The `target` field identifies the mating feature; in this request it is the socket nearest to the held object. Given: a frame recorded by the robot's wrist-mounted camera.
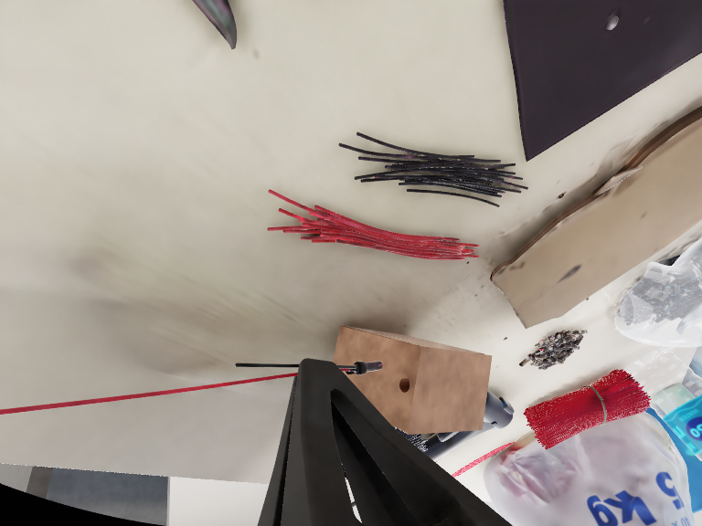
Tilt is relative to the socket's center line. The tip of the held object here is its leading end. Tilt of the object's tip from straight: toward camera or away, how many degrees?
Away, 7°
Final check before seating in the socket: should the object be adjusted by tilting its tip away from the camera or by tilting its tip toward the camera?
It should be adjusted by tilting its tip 7° toward the camera.
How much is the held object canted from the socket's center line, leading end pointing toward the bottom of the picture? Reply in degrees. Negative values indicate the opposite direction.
-7
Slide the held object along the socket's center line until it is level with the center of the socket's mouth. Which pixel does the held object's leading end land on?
(404, 367)
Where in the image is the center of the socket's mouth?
(404, 384)
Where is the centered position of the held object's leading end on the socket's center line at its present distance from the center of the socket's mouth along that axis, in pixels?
(380, 383)
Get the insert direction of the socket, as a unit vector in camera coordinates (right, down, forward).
[0.79, 0.22, 0.57]
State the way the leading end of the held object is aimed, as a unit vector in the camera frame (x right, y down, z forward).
[0.72, 0.11, 0.68]
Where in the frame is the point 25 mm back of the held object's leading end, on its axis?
(338, 370)
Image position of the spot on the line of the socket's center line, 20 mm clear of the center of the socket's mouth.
(371, 383)
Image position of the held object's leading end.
(380, 365)
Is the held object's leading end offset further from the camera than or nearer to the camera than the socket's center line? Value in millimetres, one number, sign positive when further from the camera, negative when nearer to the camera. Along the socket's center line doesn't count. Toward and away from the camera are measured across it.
0.7
